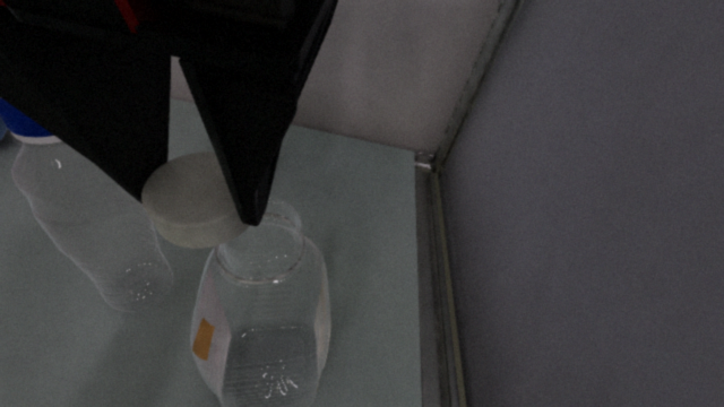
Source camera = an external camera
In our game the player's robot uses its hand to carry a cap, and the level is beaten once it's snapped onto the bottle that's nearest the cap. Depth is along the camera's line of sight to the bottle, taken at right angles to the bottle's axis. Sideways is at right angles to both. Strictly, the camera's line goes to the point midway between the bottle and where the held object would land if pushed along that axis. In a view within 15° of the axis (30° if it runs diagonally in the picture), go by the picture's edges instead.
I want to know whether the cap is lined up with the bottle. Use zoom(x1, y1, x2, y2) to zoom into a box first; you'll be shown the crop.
zoom(20, 30, 390, 400)
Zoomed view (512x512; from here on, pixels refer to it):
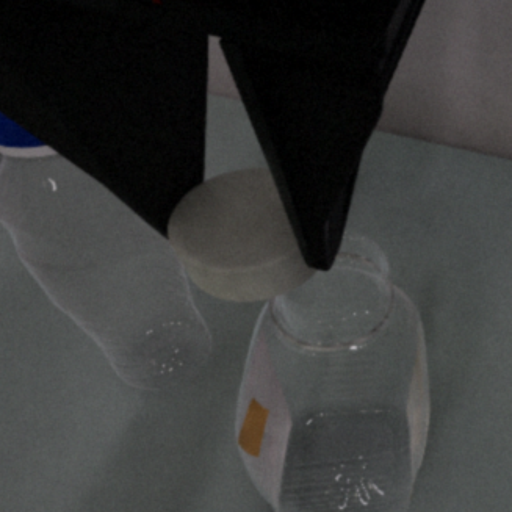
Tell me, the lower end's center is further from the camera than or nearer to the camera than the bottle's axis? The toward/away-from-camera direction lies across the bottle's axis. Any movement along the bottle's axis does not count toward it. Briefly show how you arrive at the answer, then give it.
Lower end at x=261, y=245, bottle at x=331, y=267
Gap along the axis ≈ 2.9 mm
Pushed straight on, it lands at x=263, y=251
Its miss has a component of 26.4 px further from the camera
Scale that way ≈ 2.19 px/mm
Offset = 26.4 / 2.19 = 12.1 mm
Answer: further
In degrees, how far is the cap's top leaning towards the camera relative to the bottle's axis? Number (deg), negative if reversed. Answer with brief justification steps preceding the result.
If it were straight, the cap would be seen about 45° from end-on
It's seen about 41° from end-on
Its top leans 45 - 41 = 4° nearer to the camera, so its lower end points further from the camera
Answer: 4
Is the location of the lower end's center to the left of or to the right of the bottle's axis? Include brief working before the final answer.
Lower end at x=261, y=245, bottle at x=331, y=267
Gap along the axis ≈ 2.9 mm
Pushed straight on, it lands at x=263, y=251
Its miss has a component of 64.7 px to the left
Scale that way ≈ 3.25 px/mm
Offset = 64.7 / 3.25 = 19.9 mm
Answer: left
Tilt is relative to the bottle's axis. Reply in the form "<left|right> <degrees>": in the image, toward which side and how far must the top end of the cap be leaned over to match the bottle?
right 4
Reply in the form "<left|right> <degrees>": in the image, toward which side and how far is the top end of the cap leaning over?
left 4
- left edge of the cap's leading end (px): x=185, y=260
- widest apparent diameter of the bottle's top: 117 px
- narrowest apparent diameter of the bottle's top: 84 px
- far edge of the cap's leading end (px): x=255, y=200
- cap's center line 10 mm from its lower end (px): x=253, y=225
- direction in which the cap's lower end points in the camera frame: [-0.15, 0.64, 0.76]
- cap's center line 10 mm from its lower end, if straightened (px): x=255, y=223
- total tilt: 6°
